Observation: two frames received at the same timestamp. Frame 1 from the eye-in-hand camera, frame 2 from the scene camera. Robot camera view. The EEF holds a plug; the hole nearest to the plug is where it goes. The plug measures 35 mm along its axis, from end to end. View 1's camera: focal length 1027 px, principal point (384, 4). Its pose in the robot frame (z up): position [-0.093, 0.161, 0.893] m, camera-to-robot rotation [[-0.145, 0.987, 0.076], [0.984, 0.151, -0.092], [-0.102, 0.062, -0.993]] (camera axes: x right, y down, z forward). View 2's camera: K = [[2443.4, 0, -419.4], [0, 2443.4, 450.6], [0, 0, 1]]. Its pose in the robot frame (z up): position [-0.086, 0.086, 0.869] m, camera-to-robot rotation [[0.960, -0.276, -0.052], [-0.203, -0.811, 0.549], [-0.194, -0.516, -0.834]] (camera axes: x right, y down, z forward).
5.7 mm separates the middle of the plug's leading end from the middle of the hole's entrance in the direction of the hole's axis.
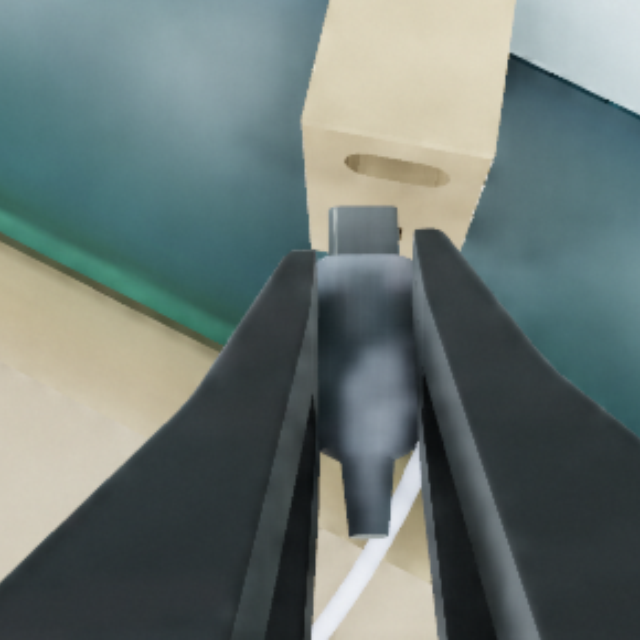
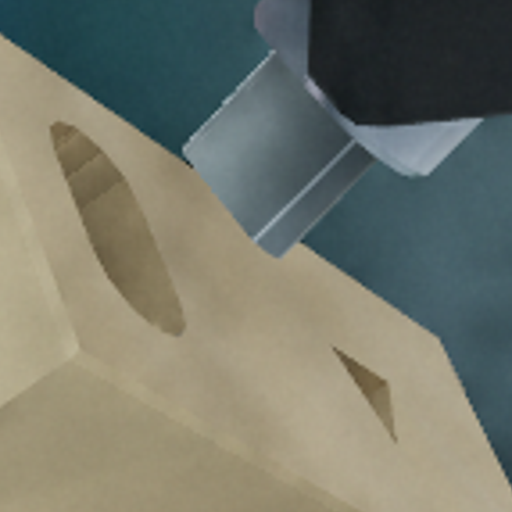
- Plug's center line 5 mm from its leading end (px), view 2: (307, 122)
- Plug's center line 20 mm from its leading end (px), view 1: (366, 385)
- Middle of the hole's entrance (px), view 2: (117, 226)
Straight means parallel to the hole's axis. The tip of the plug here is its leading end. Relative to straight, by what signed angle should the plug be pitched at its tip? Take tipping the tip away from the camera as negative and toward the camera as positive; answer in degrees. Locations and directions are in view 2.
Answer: -4°
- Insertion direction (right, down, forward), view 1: [0.18, -0.85, 0.49]
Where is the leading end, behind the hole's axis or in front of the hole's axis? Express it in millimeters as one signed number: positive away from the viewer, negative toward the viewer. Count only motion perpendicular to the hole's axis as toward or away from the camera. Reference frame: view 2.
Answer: -2.3
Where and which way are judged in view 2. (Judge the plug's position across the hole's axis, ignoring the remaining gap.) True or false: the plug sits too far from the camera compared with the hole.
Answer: False
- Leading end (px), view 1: (363, 209)
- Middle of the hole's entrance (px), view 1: (397, 170)
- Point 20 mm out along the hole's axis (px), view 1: (366, 337)
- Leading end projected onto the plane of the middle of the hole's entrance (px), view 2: (131, 271)
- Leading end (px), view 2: (230, 202)
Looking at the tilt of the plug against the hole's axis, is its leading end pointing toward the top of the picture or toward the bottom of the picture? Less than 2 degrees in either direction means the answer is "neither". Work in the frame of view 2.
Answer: Down
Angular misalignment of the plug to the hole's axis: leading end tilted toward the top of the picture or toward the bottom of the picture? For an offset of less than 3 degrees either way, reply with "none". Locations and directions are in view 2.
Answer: Down
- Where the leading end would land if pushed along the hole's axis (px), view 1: (372, 164)
